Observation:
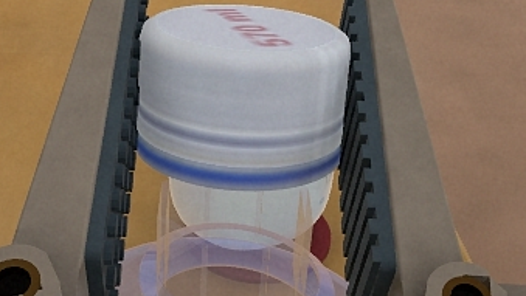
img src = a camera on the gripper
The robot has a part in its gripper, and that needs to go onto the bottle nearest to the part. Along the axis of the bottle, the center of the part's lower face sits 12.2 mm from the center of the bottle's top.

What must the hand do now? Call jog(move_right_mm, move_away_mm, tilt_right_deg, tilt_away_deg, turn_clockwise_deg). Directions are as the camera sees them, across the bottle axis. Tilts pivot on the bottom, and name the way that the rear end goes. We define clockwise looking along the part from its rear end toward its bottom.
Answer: jog(-0.1, 2.0, 0, -9, 0)
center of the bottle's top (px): [235, 202]
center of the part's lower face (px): [239, 148]
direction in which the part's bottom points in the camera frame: [-0.09, 0.94, 0.34]
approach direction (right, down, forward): [-0.09, 0.87, 0.49]
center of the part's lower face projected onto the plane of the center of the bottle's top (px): [235, 208]
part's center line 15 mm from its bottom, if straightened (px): [244, 67]
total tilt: 9°
